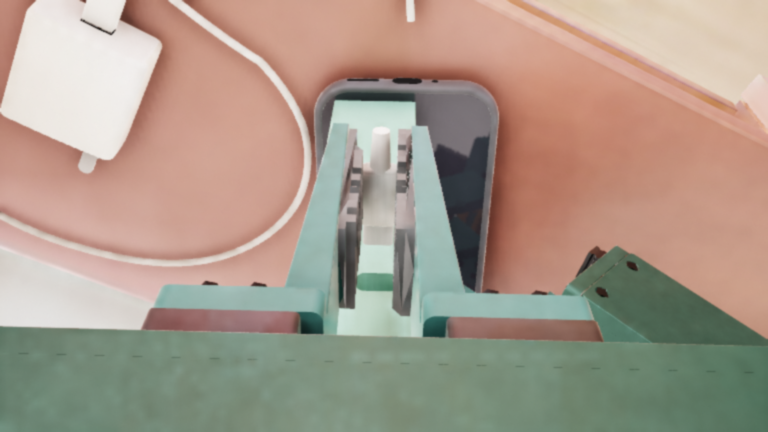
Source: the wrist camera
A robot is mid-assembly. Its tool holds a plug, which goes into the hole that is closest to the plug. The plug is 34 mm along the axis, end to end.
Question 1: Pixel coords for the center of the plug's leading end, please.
[377, 243]
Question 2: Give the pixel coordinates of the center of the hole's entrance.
[377, 282]
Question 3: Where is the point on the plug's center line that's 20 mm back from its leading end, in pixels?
[379, 179]
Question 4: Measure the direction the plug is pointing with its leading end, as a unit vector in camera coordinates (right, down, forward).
[-0.03, 0.85, 0.53]
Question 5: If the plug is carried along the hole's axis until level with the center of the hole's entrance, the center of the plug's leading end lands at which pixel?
[377, 301]
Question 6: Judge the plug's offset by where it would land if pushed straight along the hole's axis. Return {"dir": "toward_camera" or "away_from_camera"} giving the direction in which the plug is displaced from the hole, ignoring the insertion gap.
{"dir": "toward_camera"}
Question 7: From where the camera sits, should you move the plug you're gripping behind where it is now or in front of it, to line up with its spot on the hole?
Behind
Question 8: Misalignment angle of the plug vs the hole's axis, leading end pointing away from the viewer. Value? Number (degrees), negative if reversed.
-3
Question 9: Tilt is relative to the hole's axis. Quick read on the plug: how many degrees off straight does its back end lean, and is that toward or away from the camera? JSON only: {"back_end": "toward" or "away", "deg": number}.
{"back_end": "away", "deg": 3}
